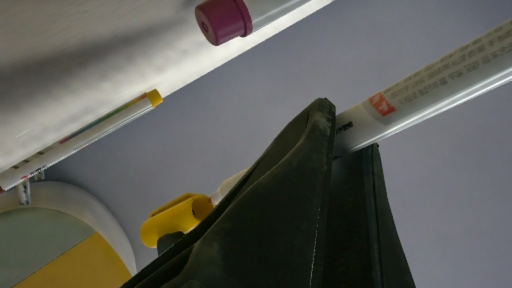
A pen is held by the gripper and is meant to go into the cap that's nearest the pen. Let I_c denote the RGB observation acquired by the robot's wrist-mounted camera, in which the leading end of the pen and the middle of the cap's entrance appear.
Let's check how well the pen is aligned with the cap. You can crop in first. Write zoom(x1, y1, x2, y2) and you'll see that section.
zoom(160, 170, 260, 270)
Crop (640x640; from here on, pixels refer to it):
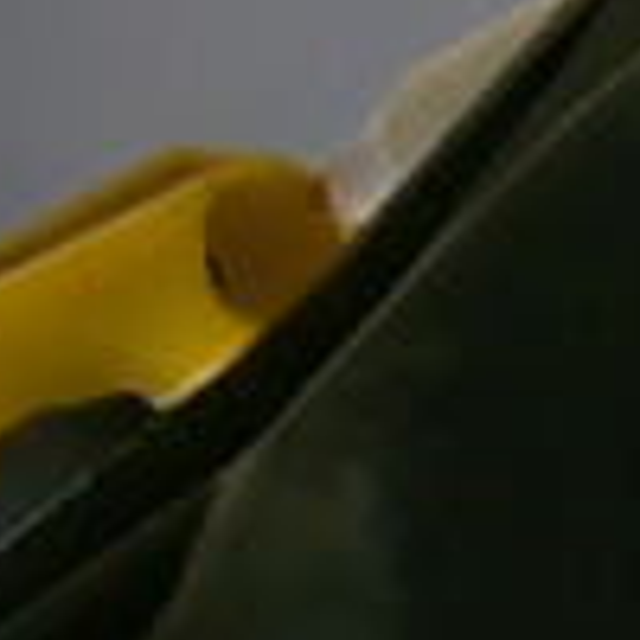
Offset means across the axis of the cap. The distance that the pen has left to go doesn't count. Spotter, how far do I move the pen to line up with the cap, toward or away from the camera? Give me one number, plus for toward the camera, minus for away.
-2.8 mm
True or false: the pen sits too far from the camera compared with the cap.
False
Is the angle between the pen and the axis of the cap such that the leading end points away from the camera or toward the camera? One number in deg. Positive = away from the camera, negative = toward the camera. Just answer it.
0
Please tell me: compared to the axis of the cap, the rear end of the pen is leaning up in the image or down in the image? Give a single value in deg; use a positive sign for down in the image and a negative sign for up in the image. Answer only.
0
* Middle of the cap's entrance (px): (274, 246)
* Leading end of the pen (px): (313, 206)
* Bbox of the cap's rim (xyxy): [201, 166, 344, 328]
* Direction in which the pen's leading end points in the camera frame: [-0.58, 0.34, 0.74]
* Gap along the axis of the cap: 9.2 mm
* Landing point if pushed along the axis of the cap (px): (228, 250)
